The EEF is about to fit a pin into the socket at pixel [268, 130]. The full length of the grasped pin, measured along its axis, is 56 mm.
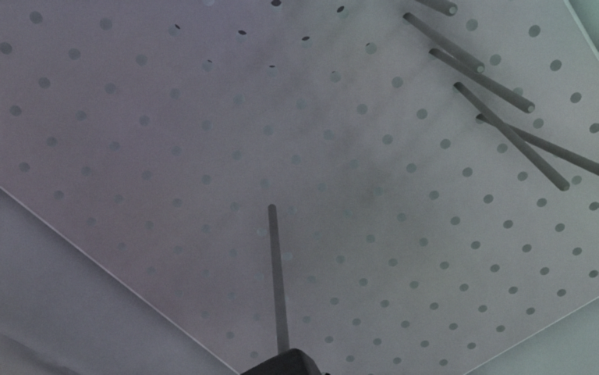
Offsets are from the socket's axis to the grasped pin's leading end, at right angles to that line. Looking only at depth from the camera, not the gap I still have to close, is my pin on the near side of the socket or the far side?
It's on the far side.
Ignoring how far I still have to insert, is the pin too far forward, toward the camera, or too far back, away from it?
It's too far back.
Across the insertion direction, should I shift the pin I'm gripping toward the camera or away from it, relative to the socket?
I should shift it toward the camera.
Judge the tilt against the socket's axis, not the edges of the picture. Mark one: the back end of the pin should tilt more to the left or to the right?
left
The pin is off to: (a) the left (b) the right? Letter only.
b
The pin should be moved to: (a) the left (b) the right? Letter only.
a
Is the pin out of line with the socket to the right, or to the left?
right
